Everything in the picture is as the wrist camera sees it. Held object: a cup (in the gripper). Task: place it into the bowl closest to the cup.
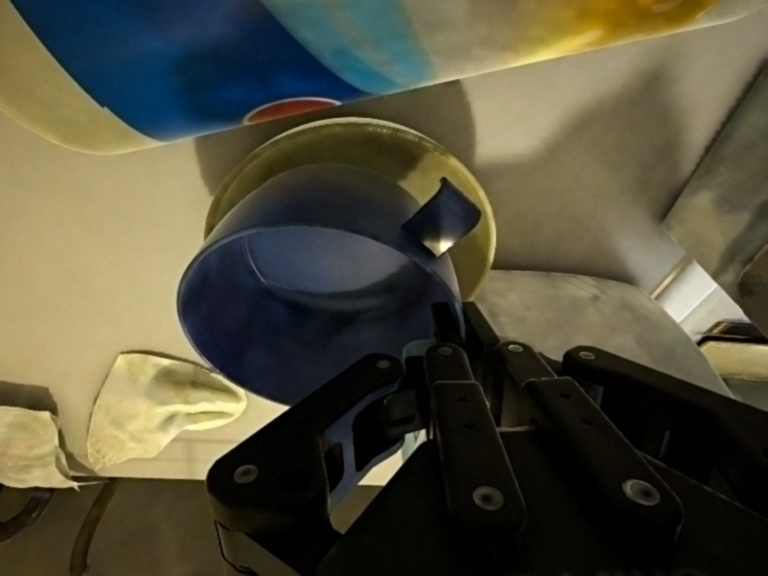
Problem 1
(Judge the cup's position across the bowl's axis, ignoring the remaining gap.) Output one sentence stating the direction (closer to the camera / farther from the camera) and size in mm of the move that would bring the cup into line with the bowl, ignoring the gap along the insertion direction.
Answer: Move it 13.2 mm farther from the camera.
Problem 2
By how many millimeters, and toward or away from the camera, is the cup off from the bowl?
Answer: 13.2 mm toward the camera.
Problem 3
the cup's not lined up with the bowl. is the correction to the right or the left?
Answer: to the right
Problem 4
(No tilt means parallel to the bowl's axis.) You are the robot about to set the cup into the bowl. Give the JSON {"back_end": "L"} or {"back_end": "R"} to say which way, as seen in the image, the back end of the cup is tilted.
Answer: {"back_end": "L"}
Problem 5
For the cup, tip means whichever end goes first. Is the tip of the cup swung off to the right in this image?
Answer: Yes.
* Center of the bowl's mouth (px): (354, 264)
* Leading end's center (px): (340, 252)
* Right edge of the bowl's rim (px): (488, 262)
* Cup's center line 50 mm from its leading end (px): (323, 333)
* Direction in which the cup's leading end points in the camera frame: [0.05, -0.68, 0.73]
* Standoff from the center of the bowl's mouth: 6.8 mm
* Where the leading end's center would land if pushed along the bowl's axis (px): (340, 243)
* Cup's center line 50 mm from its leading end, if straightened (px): (340, 333)
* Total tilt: 7 degrees
